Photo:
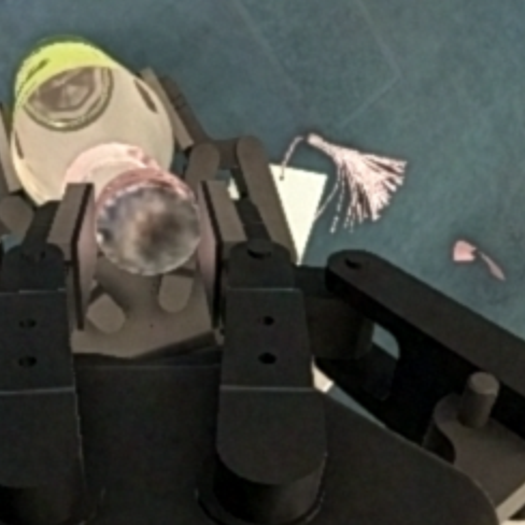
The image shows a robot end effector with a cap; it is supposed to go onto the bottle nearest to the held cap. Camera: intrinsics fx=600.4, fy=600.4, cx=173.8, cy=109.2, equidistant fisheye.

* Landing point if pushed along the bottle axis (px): [140, 201]
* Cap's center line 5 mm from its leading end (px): [146, 224]
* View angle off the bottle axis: 19°
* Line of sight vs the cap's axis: 26°
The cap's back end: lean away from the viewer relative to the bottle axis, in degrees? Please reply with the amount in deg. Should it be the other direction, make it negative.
3
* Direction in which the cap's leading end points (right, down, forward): [-0.04, -0.27, 0.96]
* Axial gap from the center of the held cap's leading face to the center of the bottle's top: 13 mm
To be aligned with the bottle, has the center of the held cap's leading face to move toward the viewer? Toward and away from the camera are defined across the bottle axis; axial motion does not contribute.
Yes
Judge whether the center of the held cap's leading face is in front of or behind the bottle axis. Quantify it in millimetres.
Behind, 2 mm
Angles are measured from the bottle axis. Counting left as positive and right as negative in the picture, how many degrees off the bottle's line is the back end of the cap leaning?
10°
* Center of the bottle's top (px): [118, 201]
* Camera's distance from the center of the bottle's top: 17.4 cm
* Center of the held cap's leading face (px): [146, 216]
